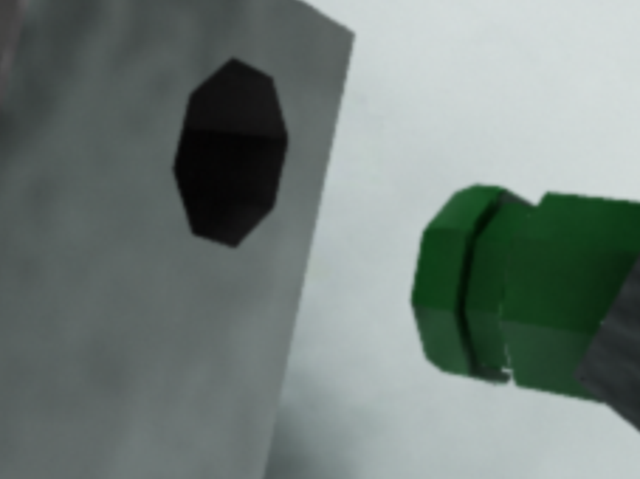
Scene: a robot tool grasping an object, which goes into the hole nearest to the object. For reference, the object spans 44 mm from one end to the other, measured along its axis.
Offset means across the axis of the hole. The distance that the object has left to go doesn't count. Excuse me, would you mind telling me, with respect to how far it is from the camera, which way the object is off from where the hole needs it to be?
Too far from the camera
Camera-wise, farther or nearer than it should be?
Farther
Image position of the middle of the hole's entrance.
(233, 153)
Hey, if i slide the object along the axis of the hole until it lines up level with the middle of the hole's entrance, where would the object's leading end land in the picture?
(236, 244)
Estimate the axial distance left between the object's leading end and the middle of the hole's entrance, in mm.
25 mm
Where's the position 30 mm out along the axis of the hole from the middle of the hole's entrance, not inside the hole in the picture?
(501, 185)
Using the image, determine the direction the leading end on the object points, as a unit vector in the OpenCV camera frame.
[-0.81, -0.03, 0.58]
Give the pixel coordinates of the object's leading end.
(453, 279)
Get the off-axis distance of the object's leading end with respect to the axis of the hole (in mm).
9 mm
